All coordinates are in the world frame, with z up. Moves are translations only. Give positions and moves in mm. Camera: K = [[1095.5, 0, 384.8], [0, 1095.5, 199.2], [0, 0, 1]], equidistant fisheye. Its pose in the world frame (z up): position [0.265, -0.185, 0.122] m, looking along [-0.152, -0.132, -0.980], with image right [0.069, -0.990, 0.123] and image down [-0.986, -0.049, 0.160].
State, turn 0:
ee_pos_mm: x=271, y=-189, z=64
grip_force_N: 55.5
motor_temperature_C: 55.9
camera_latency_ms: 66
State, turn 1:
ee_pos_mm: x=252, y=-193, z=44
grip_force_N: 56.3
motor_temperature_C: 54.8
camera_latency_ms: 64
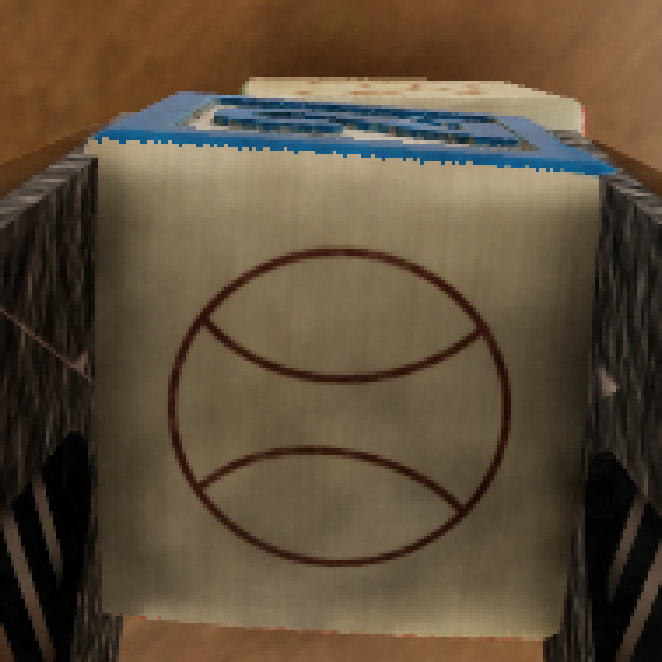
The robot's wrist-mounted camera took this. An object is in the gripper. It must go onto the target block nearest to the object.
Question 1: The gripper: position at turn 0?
x=271, y=-189, z=64
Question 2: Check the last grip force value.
56.3 N
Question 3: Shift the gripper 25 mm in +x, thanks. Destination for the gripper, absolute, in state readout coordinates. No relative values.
x=277, y=-193, z=44
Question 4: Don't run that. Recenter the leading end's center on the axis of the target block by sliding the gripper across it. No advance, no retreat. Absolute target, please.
x=253, y=-200, z=44
